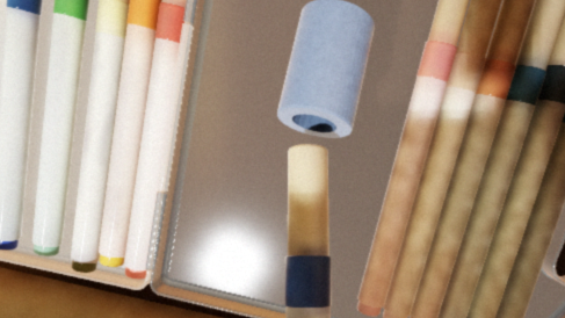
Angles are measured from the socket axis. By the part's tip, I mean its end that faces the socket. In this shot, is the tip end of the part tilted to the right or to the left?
It's tilted to the left.
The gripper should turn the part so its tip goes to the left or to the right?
So the tip goes to the right.
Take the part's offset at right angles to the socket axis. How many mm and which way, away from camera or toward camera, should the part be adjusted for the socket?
3 mm away from the camera.
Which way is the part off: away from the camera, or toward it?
toward
